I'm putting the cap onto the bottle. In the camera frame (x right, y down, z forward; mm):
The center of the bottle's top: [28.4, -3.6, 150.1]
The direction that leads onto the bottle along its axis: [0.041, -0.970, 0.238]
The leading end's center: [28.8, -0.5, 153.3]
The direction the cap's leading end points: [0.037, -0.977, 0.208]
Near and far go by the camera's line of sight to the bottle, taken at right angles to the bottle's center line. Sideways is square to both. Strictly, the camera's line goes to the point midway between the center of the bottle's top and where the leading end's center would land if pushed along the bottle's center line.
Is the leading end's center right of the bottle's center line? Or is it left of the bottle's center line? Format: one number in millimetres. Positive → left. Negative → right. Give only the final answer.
0
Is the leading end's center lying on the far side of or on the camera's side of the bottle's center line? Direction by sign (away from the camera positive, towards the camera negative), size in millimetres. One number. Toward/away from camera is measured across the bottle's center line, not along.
4
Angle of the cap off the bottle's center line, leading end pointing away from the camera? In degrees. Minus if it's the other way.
-2
